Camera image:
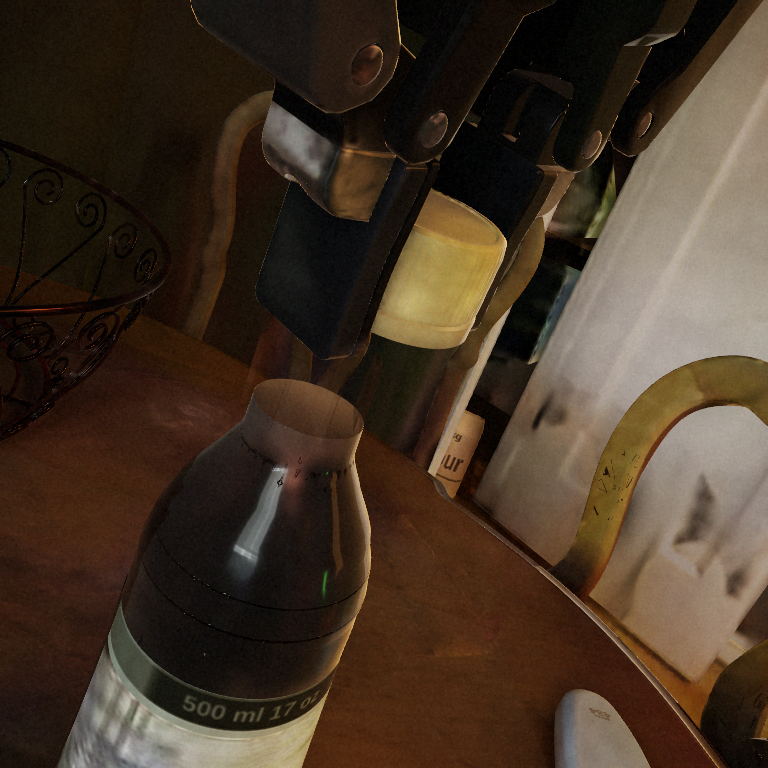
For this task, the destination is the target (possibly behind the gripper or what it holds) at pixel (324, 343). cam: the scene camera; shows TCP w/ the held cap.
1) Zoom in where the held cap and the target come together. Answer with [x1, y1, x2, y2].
[220, 100, 580, 460]
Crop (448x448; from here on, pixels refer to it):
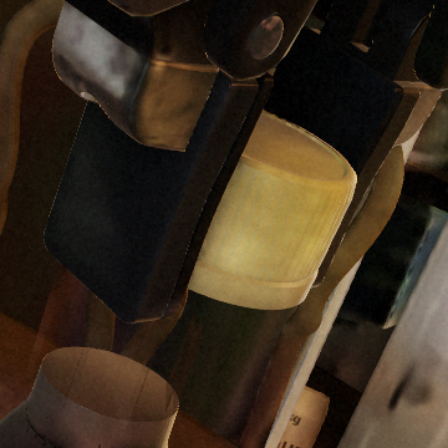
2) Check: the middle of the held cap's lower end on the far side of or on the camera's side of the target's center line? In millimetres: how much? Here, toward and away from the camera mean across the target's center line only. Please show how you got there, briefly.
Lower end at (209, 251), target at (129, 302)
Gap along the axis ≈ 15.4 mm
Pushed straight on, it lands at (177, 336)
Its miss has a component of 14.8 px towards the camera
Scale that way ≈ 2.24 px/mm
Offset = 14.8 / 2.24 = 6.6 mm
=> Camera's side, 6.6 mm
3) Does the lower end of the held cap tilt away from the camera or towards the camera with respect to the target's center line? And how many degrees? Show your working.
If it were straight, the held cap would be seen about 73° from end-on
It's seen about 68° from end-on
Its top leans 73 - 68 = 5° towards the camera, so its lower end points away from the camera
=> Away, 5 degrees
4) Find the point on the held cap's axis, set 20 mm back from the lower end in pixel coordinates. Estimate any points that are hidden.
(258, 133)
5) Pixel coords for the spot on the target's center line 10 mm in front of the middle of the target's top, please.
(148, 249)
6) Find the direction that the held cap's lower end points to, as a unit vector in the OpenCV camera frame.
[-0.35, 0.81, 0.46]
